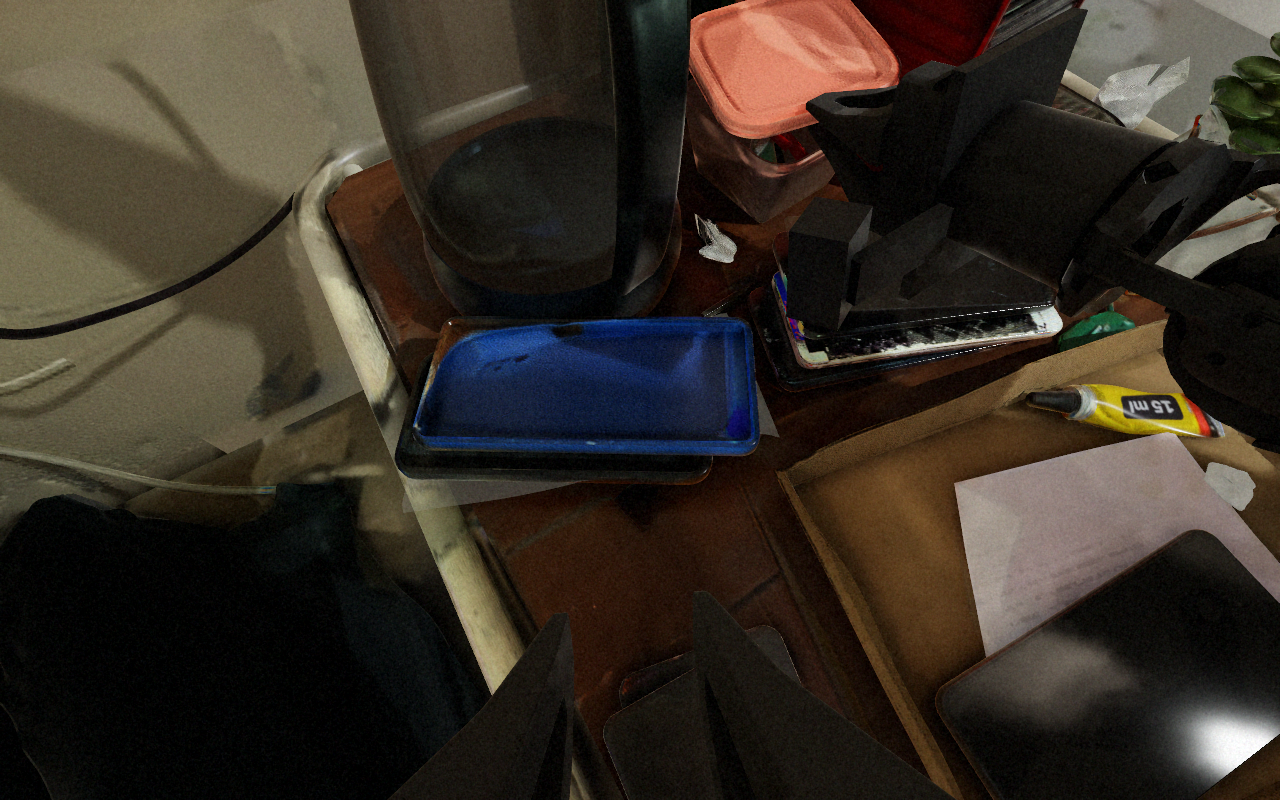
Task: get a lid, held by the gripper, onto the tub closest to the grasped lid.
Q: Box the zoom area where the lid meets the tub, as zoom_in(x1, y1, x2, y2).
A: zoom_in(580, 0, 1000, 420)
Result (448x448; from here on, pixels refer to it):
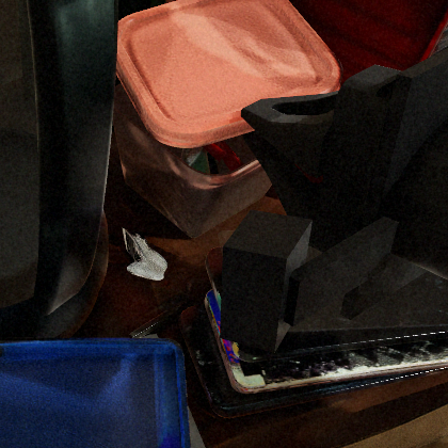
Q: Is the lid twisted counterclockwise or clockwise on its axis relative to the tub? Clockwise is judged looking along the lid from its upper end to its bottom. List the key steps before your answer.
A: Across its bottom, its midline runs from [127, 93] to [307, 39]
Matched to the tub, that would run from [144, 113] to [286, 22]
So it's rolled about 21° clockwise
=> clockwise
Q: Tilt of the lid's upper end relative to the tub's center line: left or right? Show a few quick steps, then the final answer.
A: Bottom at [217, 66]
10 mm back along its center line: [220, 48]
If it were straight, that would be at [222, 47]
The difference has a component of 1.6 px left
At about 1.89 px/mm, that's 1.6 / 1.89 = 0.8 mm
Its upper end leans asin(0.8 / 10) = 5° that way, so its bottom points right
=> left
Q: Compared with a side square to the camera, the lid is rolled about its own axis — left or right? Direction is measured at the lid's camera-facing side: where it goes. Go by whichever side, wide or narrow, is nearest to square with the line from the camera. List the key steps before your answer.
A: Across its bottom, its midline runs from [127, 93] to [307, 39]
Square to the camera, that would run from [122, 64] to [318, 68]
So it's rolled about 28° right
=> right
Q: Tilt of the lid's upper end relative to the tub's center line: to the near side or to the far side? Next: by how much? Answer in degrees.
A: 4° to the near side
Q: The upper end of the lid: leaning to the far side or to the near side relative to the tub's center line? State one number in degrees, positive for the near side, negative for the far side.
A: 4
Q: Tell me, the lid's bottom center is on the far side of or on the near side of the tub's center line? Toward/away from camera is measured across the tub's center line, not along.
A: near side
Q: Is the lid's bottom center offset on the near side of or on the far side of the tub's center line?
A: near side
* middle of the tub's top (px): [211, 105]
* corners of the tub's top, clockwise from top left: [94, 95], [211, 38], [332, 116], [212, 186]
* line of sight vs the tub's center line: 58°
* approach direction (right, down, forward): [0.01, 0.47, 0.88]
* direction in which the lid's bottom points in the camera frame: [0.11, 0.43, 0.90]
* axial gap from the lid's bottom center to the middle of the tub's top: 27.4 mm
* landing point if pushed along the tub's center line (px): [207, 113]
